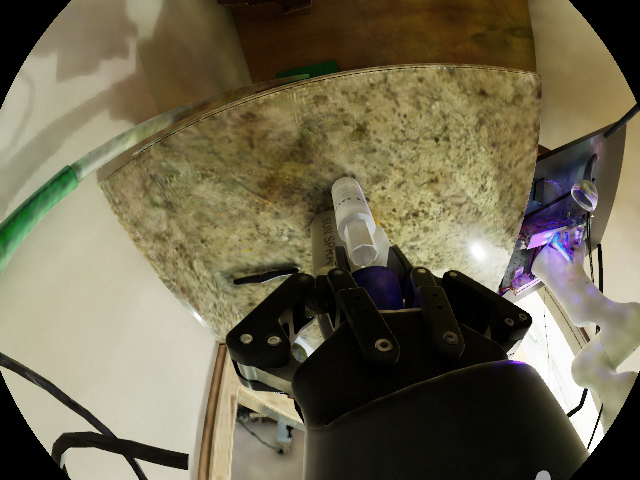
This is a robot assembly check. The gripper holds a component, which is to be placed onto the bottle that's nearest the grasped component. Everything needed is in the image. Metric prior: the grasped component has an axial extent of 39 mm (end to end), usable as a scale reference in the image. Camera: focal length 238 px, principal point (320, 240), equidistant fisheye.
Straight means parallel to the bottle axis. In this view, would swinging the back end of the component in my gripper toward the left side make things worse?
Yes
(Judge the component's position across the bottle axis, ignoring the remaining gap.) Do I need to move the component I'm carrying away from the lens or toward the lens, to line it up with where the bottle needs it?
I need to move it away from the lens.
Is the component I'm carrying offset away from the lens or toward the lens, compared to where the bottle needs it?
It's offset toward the lens.
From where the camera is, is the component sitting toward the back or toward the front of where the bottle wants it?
front
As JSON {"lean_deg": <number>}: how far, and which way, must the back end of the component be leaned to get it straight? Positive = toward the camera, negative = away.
{"lean_deg": 4}
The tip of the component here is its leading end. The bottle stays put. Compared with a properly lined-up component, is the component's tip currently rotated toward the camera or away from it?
The tip is rotated 4° toward the camera.
